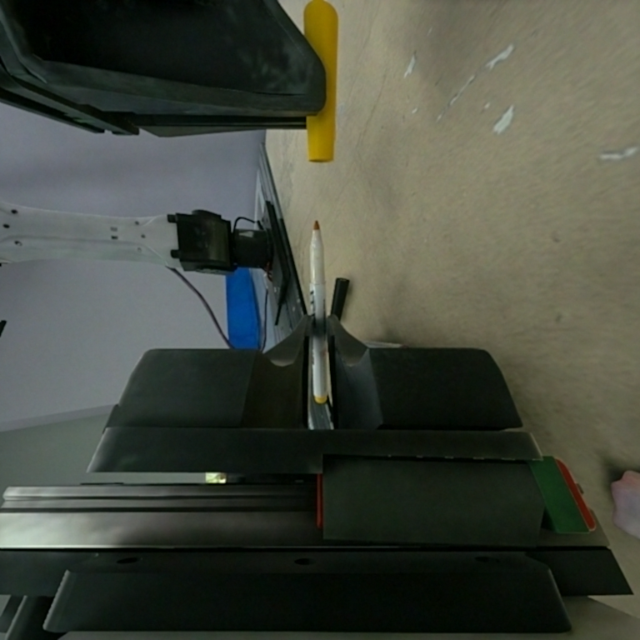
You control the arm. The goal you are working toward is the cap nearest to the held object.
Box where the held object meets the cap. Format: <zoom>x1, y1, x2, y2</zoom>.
<zoom>240, 120, 410, 290</zoom>
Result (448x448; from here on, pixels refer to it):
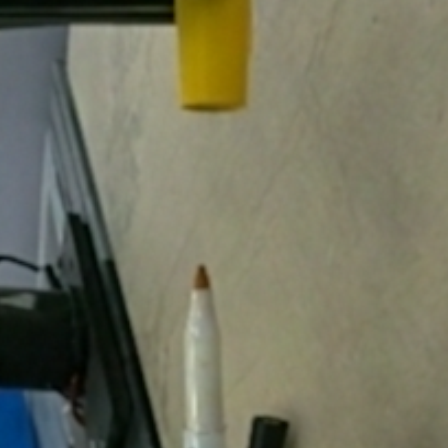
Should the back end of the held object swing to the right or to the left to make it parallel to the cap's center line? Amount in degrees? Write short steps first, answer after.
Leading end at (201, 264)
30 mm back along its center line: (205, 410)
If it were straight, that would be at (203, 411)
The difference has a component of 1.8 px to the right
At about 4.51 px/mm, that's 1.8 / 4.51 = 0.4 mm
Its back end leans asin(0.4 / 30) = 1° that way, so its leading end points to the left
=> Left, 1°
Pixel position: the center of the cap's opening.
(213, 108)
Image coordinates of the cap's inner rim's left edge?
(184, 108)
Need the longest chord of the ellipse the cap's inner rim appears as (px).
58 px
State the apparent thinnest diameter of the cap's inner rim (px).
9 px
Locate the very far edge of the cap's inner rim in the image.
(213, 112)
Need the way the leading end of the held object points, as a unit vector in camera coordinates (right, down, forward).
[-0.02, -0.87, -0.50]
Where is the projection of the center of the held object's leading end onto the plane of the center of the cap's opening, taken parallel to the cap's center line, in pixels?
(199, 119)
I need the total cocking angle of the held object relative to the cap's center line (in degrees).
2°
